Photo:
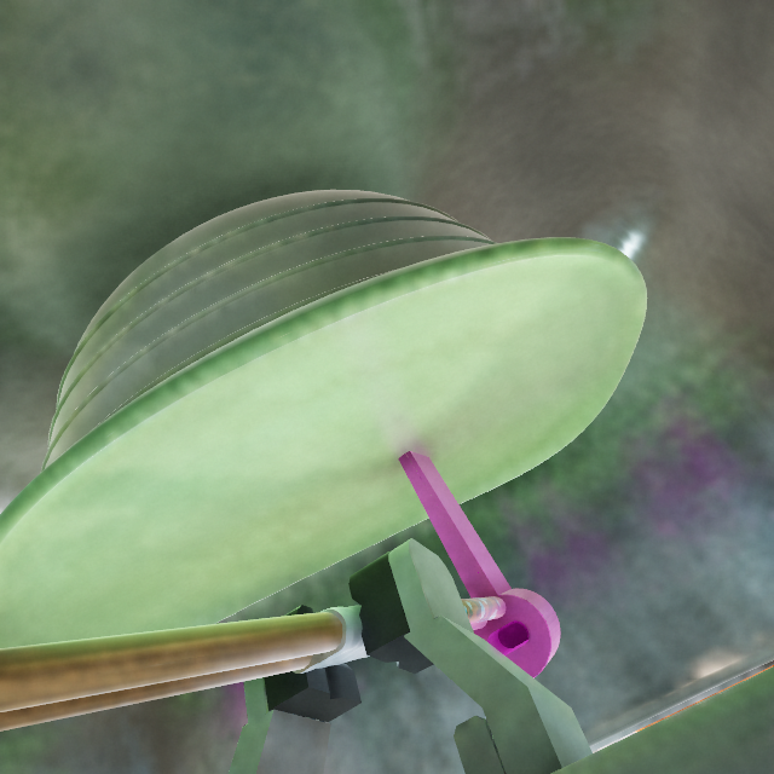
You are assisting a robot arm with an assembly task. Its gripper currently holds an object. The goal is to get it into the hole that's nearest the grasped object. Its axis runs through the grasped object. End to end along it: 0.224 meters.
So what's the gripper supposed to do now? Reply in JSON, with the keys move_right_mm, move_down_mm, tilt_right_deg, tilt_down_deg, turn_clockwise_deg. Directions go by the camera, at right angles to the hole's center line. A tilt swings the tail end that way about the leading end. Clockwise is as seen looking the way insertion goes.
{"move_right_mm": 6.2, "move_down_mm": 8.2, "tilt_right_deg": 2, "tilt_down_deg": 4, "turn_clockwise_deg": 0}

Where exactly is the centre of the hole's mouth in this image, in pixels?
[508, 638]

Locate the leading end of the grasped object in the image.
[488, 612]

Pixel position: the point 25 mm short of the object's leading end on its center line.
[466, 615]

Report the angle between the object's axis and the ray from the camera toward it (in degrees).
15

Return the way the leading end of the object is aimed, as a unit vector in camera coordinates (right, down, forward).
[0.40, 0.27, 0.87]

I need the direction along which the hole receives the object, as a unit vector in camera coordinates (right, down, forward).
[0.37, 0.20, 0.91]

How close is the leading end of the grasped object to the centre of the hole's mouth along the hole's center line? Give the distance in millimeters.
Hard to tell from nearly end-on: roughly 0 to 10 mm. A look from the side would help.

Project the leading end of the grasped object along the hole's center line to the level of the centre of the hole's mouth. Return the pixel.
[488, 611]
